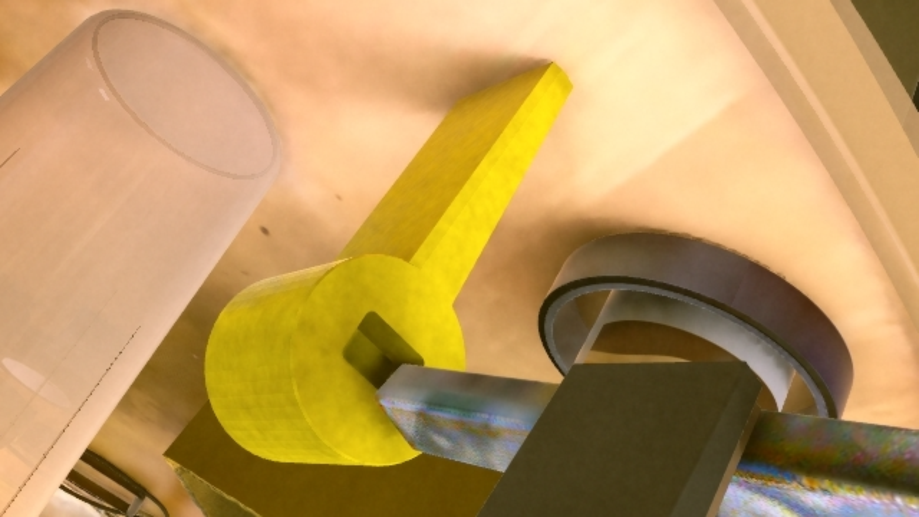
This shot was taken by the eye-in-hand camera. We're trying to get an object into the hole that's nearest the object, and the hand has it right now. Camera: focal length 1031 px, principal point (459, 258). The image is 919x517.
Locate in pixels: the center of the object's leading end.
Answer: (407, 406)
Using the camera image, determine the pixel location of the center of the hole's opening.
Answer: (384, 358)
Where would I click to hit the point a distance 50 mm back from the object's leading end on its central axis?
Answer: (616, 445)
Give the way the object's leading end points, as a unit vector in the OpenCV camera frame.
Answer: [-0.60, 0.01, 0.80]
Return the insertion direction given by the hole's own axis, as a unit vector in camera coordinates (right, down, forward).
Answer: [-0.62, 0.13, 0.77]
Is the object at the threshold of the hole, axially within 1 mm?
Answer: No
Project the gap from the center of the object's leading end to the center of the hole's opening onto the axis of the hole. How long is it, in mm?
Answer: 5.4 mm
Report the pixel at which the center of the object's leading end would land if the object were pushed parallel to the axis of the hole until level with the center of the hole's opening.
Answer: (389, 407)
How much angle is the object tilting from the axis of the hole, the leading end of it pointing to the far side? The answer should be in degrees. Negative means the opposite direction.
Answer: +2
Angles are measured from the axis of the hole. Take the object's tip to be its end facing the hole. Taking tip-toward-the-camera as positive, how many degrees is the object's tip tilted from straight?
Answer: -2 degrees
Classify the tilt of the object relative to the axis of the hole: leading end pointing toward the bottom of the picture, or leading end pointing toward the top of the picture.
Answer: Up
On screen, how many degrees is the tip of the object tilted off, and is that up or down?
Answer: 7°, up
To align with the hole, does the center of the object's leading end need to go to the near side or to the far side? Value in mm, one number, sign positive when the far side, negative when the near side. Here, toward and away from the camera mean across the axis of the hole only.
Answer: -0.4
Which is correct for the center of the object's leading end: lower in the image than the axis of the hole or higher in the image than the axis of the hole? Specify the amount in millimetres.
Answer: Lower, 8.6 mm
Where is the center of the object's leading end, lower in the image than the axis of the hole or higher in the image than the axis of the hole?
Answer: Lower
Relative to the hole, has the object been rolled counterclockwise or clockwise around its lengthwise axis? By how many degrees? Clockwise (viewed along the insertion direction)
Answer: Clockwise, 8°
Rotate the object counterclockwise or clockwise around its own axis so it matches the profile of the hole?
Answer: Counterclockwise
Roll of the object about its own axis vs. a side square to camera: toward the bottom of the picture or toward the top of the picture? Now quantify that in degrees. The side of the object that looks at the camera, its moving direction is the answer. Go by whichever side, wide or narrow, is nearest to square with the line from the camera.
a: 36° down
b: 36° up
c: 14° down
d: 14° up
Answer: b
